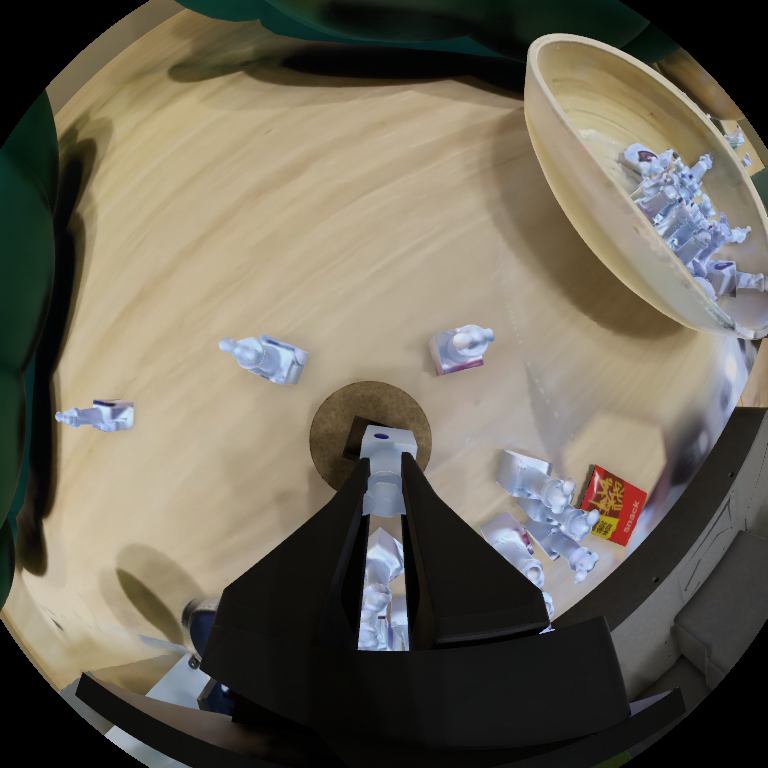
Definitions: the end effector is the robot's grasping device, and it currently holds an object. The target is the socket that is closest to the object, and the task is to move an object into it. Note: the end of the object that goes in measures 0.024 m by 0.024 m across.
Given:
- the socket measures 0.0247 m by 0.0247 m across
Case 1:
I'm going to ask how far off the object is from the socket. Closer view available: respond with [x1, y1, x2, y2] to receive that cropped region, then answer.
[290, 360, 440, 510]
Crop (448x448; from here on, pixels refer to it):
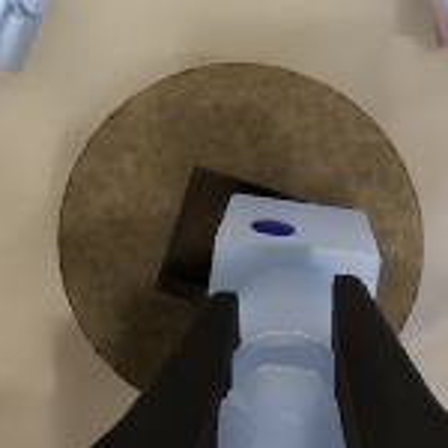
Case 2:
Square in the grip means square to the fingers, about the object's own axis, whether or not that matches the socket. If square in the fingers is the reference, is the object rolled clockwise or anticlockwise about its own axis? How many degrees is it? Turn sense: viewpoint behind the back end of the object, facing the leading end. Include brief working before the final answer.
Across its leading end, its midline runs from [223, 256] to [355, 274]
Square in the fingers, that would run from [223, 265] to [356, 265]
So it's rolled about 8° clockwise
Final answer: Clockwise, 8 deg
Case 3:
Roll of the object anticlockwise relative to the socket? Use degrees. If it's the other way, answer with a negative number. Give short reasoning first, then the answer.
Across its leading end, its midline runs from [223, 256] to [355, 274]
Matched to the socket, that would run from [226, 245] to [352, 286]
So it's rolled about 10° anticlockwise
Final answer: 10
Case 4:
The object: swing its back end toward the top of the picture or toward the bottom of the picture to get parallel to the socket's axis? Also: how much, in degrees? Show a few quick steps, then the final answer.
Leading end at [289, 265]
50 mm back along its center line: [285, 365]
If it were straight, that would be at [282, 338]
The difference has a component of 27.3 px toward the bottom of the picture
At about 7.44 px/mm, that's 27.3 / 7.44 = 3.7 mm
Its back end leans asin(3.7 / 50) = 4° that way, so its leading end points toward the top of the picture
Final answer: Up, 4 deg
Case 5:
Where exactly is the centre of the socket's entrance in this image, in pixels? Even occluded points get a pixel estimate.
[238, 249]
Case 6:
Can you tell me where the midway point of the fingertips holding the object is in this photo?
[285, 317]
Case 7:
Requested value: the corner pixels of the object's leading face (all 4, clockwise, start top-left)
[232, 192], [365, 210], [345, 336], [215, 318]
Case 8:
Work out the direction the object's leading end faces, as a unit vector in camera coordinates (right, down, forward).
[0.02, -0.05, 1.00]
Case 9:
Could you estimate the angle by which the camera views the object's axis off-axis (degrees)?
15 deg
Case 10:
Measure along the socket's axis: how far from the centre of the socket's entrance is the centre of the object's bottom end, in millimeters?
Can't tell exactly when looking along the axis: probably 0 to 13 mm. A look from the side would help.
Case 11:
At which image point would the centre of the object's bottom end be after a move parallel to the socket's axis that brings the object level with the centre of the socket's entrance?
[289, 264]
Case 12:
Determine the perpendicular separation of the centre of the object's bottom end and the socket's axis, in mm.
9.8 mm
